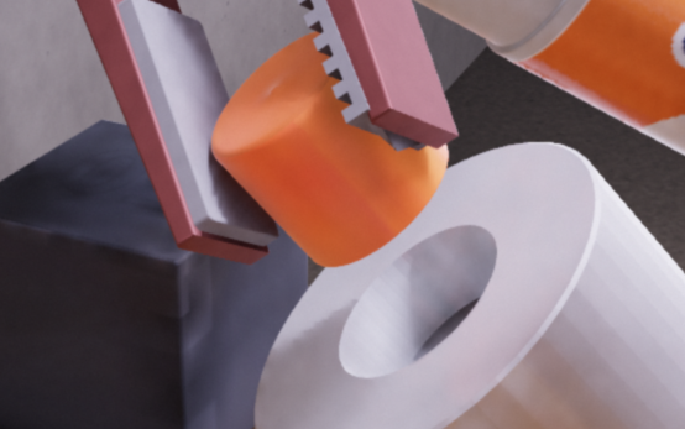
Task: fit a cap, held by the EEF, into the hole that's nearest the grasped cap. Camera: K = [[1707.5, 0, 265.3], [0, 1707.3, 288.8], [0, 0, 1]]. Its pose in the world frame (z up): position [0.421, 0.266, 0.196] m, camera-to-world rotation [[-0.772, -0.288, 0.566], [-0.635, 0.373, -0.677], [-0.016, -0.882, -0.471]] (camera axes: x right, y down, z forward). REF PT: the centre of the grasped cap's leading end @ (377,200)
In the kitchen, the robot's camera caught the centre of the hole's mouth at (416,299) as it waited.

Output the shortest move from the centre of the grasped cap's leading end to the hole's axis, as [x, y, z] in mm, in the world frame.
[2.6, 4.3, -4.0]

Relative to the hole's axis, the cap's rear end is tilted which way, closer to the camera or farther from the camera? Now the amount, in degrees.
closer, 1°

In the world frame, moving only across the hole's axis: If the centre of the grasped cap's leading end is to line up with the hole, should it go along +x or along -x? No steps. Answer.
+x

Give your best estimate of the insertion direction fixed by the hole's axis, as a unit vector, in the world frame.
[-0.46, -0.44, -0.77]

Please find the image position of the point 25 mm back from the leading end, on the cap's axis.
(273,89)

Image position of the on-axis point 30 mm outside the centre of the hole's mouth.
(294,173)

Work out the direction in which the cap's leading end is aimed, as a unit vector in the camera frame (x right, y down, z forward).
[0.65, 0.64, 0.42]

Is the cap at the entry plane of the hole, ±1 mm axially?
no

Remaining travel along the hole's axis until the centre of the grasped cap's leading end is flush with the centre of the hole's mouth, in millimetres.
17 mm

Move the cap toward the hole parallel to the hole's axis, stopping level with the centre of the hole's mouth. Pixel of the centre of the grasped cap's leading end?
(445,272)
